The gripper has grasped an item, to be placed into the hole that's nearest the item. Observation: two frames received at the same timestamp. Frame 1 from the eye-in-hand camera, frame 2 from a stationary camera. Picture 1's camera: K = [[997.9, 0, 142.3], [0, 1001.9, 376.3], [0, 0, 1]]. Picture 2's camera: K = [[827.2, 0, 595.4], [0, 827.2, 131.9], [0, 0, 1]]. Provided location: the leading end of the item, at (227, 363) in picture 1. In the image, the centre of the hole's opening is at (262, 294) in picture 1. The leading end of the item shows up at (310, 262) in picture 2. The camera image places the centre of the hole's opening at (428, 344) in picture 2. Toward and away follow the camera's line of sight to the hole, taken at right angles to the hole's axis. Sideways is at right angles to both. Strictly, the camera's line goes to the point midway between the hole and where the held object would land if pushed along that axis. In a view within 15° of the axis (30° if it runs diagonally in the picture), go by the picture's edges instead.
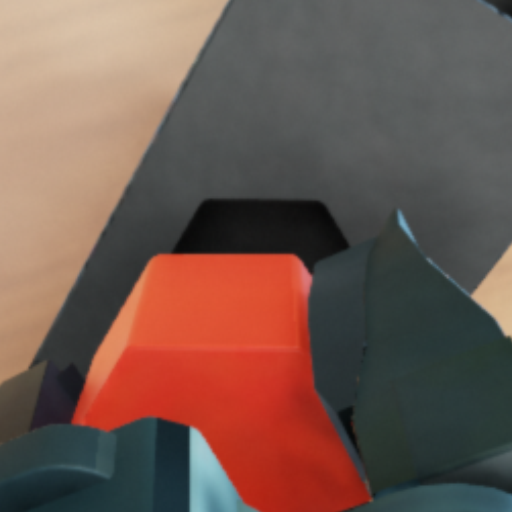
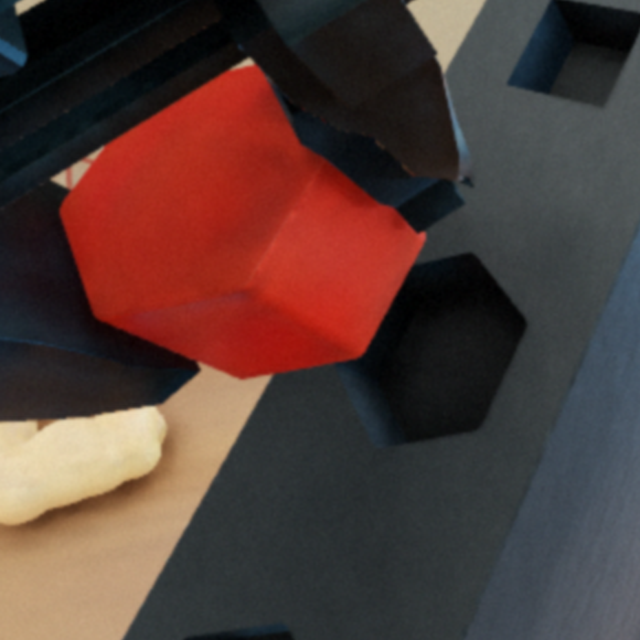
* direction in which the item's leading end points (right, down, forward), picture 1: [0.11, -0.46, 0.88]
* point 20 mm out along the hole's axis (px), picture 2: (368, 306)
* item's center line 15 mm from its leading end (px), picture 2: (249, 219)
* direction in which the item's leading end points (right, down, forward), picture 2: [0.22, 0.50, 0.84]
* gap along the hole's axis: 31.8 mm
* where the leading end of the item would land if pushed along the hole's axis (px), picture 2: (415, 329)
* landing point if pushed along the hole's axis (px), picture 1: (246, 275)

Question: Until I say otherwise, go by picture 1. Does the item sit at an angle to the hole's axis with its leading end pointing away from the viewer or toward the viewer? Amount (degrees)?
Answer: 0°

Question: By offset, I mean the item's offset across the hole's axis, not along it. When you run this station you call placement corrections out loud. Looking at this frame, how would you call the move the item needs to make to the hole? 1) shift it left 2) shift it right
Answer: 2

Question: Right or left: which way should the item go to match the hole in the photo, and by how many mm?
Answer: Right, 3.0 mm

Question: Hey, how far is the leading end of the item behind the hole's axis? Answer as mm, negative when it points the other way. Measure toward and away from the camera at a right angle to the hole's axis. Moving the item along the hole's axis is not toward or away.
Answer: -2.7

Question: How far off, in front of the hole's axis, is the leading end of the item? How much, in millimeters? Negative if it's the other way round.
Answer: 2.7

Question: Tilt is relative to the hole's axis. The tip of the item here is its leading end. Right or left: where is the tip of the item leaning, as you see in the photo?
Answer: left

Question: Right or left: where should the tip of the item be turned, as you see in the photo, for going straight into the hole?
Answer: right

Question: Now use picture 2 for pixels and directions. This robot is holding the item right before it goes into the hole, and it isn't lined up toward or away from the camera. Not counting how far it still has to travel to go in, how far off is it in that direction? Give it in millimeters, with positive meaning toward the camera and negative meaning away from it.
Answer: -3.9 mm

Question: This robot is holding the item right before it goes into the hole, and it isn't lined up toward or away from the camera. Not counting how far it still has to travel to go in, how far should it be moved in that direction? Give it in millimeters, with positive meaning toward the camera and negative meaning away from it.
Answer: +3.9 mm

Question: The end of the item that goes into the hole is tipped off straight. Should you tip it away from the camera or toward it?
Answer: toward

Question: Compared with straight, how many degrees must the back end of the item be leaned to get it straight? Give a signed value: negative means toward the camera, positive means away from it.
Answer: +3°
